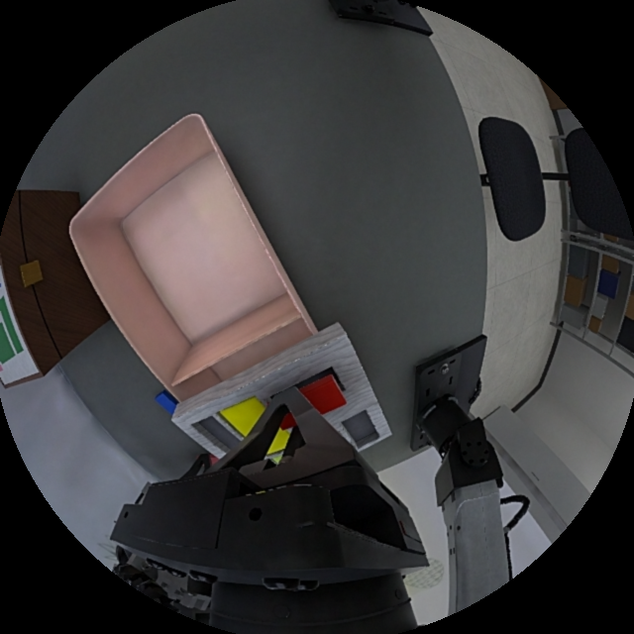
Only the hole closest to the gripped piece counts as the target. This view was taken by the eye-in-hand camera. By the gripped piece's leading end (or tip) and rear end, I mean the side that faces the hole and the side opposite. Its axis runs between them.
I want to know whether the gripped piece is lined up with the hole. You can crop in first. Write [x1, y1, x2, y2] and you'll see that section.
[210, 330, 360, 480]
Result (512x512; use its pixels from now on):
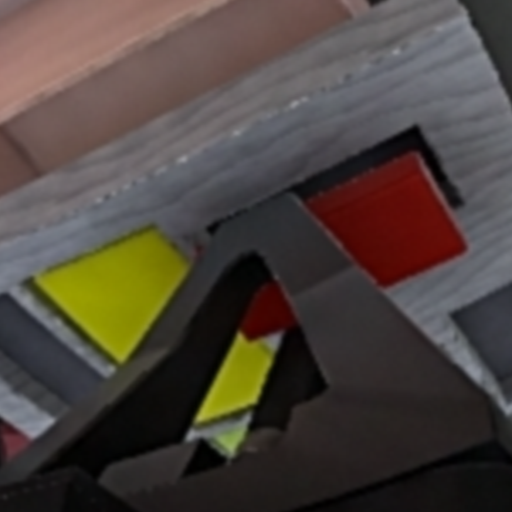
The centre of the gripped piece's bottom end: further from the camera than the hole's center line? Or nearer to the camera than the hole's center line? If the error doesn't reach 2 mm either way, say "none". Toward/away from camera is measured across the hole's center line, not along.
none
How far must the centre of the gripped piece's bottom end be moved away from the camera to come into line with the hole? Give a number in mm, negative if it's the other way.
1
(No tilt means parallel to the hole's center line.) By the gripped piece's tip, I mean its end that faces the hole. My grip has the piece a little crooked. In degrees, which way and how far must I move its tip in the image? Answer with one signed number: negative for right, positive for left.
6°
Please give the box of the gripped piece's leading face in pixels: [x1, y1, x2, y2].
[193, 147, 462, 318]
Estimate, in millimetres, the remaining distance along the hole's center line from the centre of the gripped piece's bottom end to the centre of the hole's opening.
5 mm
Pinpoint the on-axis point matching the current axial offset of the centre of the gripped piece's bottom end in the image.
(332, 241)
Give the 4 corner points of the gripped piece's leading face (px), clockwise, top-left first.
(193, 247), (415, 147), (462, 227), (250, 318)
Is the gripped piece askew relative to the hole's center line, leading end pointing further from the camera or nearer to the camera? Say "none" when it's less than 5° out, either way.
further
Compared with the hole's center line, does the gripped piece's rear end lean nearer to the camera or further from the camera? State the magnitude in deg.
8° nearer
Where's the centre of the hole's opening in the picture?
(328, 222)
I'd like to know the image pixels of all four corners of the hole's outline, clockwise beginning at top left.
(185, 237), (418, 123), (464, 203), (249, 305)
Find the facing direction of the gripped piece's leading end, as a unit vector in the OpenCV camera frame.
[-0.07, -0.26, 0.96]
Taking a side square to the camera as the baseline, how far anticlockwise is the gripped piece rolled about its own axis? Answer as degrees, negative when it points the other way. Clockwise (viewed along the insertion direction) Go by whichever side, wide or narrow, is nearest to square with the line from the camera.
27
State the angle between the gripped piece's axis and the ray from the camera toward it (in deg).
36
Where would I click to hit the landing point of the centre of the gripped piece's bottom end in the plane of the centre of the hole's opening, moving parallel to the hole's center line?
(323, 221)
